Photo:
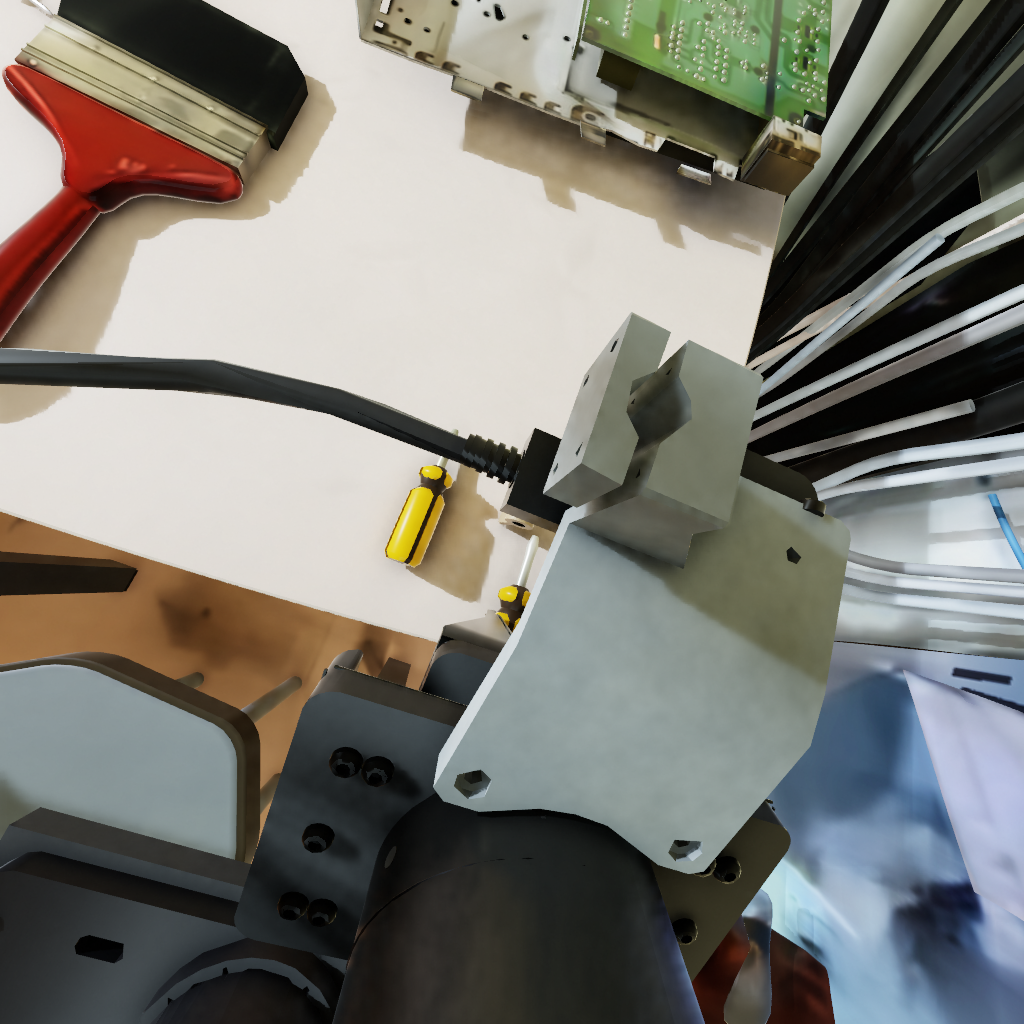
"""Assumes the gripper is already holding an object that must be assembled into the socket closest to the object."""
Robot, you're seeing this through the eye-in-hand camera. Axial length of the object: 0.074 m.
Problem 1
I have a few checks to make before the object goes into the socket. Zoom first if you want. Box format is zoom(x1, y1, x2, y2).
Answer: zoom(490, 510, 590, 610)
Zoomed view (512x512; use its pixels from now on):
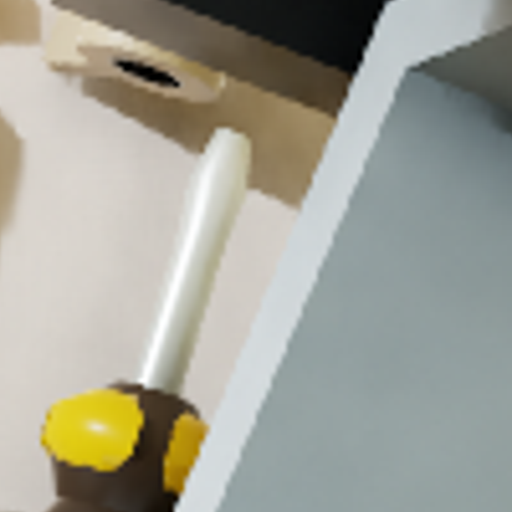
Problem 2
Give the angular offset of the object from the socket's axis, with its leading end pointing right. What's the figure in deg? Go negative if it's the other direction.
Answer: -2
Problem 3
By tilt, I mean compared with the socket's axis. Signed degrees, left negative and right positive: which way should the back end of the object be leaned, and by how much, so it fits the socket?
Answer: -2°
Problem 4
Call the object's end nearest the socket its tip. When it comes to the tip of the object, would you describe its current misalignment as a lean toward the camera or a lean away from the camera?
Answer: Away
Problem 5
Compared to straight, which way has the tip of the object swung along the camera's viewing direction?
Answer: Away from the camera
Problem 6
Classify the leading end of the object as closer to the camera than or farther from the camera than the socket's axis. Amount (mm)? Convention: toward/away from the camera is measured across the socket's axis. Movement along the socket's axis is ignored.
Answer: Hard to tell from this view: probably between 8 mm closer and 2 mm farther. A closer look or another angle would help.
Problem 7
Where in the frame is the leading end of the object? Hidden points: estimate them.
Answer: (232, 136)
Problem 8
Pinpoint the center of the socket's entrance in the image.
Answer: (146, 73)
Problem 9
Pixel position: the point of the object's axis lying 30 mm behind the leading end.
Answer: (137, 455)
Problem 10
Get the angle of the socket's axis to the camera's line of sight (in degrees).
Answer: 78°
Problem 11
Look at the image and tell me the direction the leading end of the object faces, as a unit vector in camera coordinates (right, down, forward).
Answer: [0.29, -0.89, 0.34]
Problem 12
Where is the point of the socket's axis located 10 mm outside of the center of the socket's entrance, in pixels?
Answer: (110, 173)
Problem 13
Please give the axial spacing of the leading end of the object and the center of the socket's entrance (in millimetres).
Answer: 3 mm
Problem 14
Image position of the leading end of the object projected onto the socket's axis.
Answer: (134, 106)
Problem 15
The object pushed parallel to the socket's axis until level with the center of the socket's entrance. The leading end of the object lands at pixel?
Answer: (244, 102)
